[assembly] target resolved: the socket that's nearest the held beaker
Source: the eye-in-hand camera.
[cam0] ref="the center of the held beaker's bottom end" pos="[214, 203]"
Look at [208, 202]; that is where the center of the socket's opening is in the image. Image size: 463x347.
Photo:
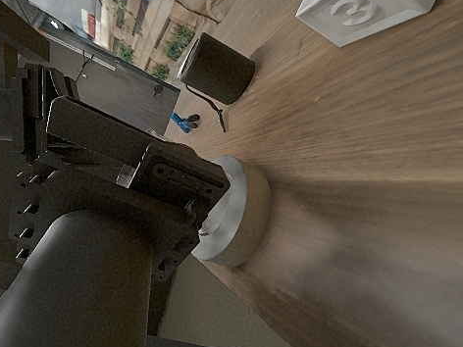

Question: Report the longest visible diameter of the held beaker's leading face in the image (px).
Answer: 66

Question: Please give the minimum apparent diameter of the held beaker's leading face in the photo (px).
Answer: 24

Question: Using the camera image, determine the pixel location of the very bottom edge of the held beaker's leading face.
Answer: [199, 232]

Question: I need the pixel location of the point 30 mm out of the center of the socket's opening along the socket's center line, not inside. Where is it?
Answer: [186, 193]

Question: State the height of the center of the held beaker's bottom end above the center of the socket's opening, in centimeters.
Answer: 0.74

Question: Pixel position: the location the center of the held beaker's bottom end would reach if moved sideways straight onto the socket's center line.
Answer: [203, 200]

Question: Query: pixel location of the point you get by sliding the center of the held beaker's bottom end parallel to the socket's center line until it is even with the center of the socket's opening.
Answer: [220, 205]

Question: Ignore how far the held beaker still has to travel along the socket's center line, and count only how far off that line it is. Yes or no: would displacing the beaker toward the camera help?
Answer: No

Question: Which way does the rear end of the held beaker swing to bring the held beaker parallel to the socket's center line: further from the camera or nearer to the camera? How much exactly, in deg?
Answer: 10 degrees nearer

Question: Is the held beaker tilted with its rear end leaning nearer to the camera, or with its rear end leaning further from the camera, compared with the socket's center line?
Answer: further

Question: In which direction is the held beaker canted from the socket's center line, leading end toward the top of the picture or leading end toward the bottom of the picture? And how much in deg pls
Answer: 8 degrees down
